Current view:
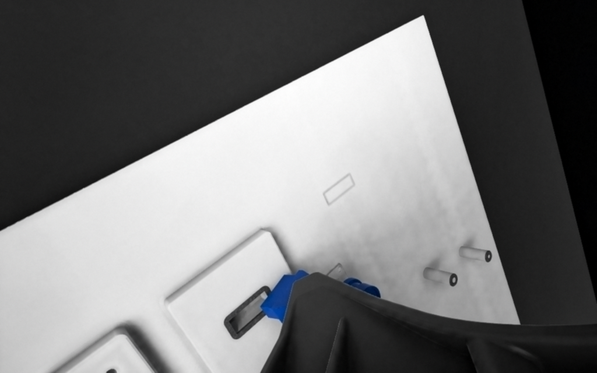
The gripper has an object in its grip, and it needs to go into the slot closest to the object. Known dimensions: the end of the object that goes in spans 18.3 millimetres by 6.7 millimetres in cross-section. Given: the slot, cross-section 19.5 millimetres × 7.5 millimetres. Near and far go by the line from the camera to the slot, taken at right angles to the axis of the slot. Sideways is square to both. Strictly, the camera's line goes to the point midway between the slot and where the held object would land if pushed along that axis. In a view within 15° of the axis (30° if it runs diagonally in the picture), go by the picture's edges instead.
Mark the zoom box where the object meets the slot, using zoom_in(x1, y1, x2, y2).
zoom_in(200, 220, 320, 340)
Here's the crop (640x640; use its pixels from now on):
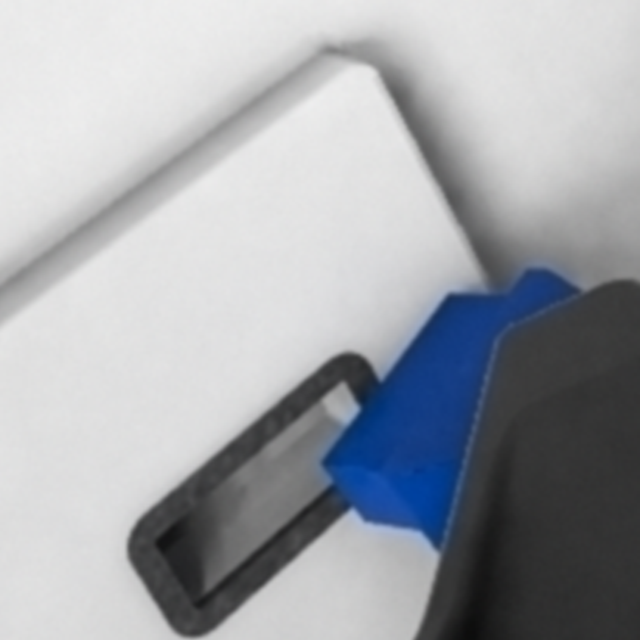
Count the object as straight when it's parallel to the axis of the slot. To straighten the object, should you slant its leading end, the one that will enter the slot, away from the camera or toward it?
away
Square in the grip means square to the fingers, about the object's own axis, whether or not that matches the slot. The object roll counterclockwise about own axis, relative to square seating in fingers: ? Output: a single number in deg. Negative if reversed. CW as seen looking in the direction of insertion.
-9.4
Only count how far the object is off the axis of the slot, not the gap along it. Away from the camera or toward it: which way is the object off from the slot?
away
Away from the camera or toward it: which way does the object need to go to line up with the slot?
toward
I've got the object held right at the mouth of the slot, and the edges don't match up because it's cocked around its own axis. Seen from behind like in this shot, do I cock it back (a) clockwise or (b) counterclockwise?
a
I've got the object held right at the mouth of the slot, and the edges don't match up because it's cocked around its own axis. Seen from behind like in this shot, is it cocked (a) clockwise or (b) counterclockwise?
b
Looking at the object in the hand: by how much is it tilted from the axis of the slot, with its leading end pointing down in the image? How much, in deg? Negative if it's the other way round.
+14.6
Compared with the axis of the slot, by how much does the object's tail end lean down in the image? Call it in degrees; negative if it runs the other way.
-14.6
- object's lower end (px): (408, 404)
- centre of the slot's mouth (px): (273, 492)
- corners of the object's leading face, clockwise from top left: (449, 292), (489, 349), (365, 523), (319, 463)
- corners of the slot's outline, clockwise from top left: (151, 540), (347, 376), (387, 446), (197, 612)
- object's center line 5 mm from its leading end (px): (449, 407)
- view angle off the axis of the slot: 32.6°
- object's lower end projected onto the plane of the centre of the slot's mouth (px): (390, 394)
